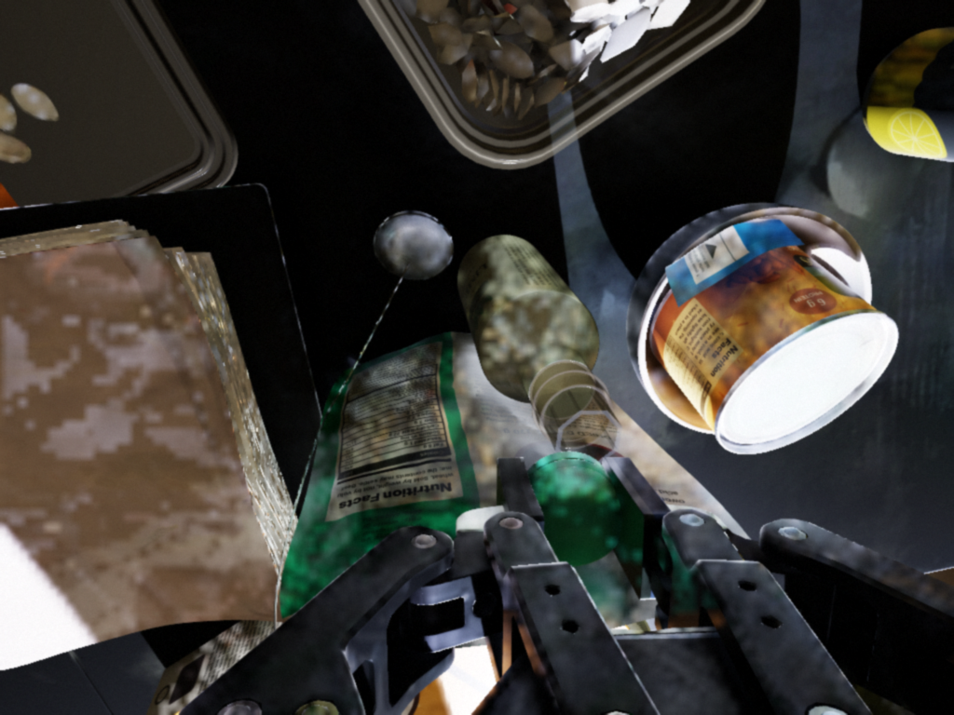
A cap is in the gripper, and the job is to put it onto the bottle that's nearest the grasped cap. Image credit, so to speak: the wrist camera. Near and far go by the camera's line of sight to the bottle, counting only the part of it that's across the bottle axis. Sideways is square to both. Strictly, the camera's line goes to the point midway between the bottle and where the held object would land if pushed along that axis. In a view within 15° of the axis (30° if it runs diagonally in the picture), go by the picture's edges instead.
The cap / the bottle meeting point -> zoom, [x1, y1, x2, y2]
[440, 350, 670, 580]
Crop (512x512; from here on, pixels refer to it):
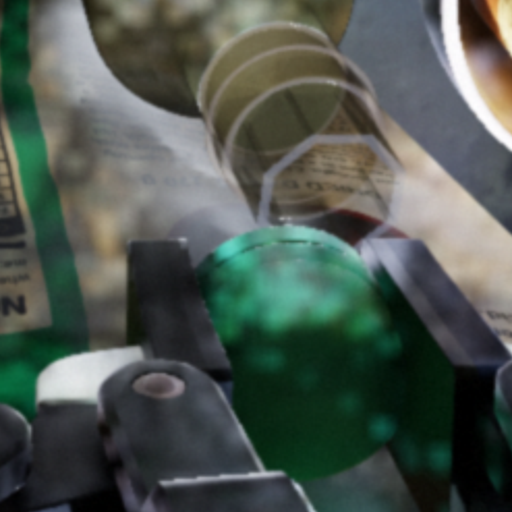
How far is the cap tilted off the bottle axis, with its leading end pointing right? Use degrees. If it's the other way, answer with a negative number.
+4
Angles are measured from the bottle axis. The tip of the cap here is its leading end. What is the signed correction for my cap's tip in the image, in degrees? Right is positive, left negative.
-4°
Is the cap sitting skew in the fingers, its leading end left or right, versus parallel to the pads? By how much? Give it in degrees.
0 degrees
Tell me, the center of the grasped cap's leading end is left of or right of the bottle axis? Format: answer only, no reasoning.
left
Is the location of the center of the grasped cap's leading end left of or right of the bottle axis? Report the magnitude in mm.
12 mm left
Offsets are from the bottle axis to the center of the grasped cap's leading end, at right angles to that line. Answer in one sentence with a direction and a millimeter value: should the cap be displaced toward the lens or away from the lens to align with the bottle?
It should be displaced 3 mm toward the lens.
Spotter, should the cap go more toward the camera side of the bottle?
Yes
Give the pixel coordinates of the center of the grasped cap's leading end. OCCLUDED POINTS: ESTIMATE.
x=277, y=307
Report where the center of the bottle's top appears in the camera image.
x=331, y=198
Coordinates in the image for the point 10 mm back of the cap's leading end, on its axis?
x=292, y=360
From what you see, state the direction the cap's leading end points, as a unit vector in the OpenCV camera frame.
[-0.05, -0.43, 0.90]
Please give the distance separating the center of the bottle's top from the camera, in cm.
17.9 cm
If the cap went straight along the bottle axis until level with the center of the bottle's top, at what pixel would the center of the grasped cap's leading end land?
x=255, y=254
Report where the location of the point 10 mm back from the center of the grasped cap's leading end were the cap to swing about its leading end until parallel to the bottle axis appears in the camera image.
x=298, y=359
